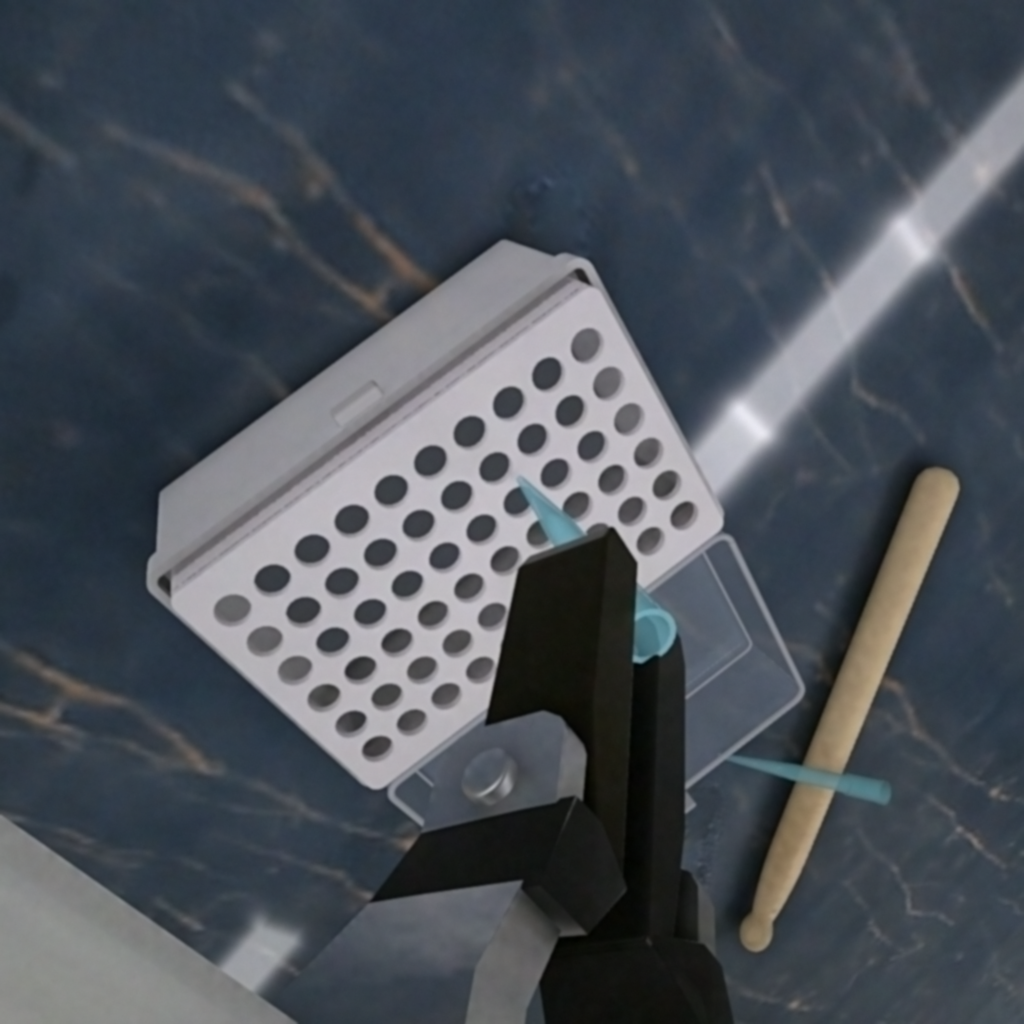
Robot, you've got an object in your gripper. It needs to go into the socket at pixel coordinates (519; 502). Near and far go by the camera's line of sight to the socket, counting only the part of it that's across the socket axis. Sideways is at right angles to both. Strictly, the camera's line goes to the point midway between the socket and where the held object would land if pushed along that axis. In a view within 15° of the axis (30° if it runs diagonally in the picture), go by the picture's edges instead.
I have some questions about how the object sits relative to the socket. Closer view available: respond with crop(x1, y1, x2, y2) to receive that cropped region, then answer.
crop(460, 400, 620, 560)
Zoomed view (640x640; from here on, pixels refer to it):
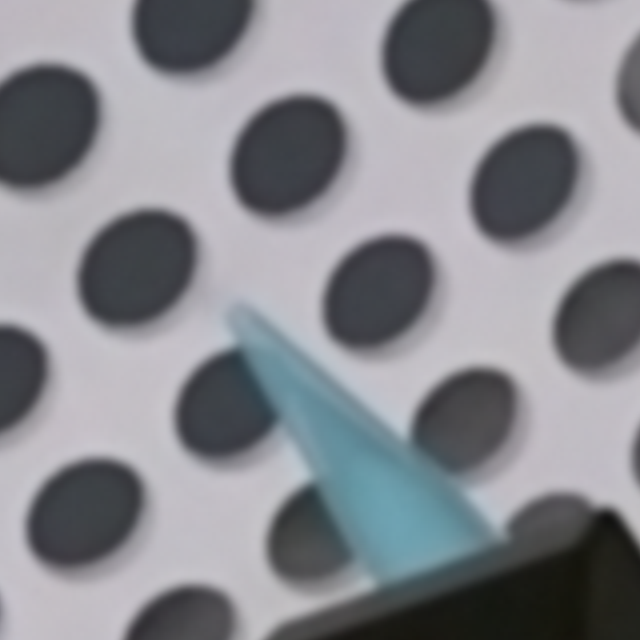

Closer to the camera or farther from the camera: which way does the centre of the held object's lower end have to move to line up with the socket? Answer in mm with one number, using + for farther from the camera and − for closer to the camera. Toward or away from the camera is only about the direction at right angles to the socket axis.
5.4

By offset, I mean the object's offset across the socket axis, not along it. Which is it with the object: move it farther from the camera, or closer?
Move it farther from the camera, 5.4 mm.

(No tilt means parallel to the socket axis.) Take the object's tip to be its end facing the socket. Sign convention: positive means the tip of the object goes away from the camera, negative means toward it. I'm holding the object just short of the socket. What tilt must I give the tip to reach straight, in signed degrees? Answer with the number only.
-3

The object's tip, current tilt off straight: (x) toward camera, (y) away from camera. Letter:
y
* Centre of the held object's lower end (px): (238, 314)
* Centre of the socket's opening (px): (238, 409)
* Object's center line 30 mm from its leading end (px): (415, 528)
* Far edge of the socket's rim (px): (278, 452)
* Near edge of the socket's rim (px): (198, 366)
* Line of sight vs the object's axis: 26°
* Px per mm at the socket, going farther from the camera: 15.1
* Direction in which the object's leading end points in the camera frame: [-0.28, -0.38, 0.88]
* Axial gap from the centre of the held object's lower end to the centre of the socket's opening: 1.5 mm
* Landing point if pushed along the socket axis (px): (229, 304)
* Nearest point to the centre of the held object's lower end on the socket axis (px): (247, 419)
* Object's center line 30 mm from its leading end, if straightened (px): (452, 537)
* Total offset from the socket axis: 6.5 mm
